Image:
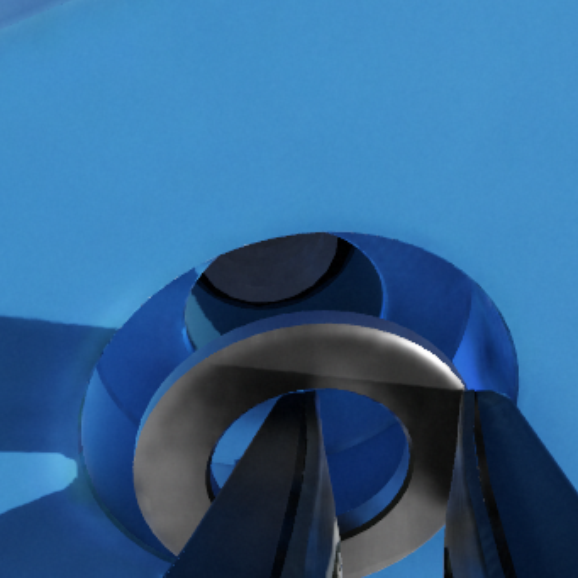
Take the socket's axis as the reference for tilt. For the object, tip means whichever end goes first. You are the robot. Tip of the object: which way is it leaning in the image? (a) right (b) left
a

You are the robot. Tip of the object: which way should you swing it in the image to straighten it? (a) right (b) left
b
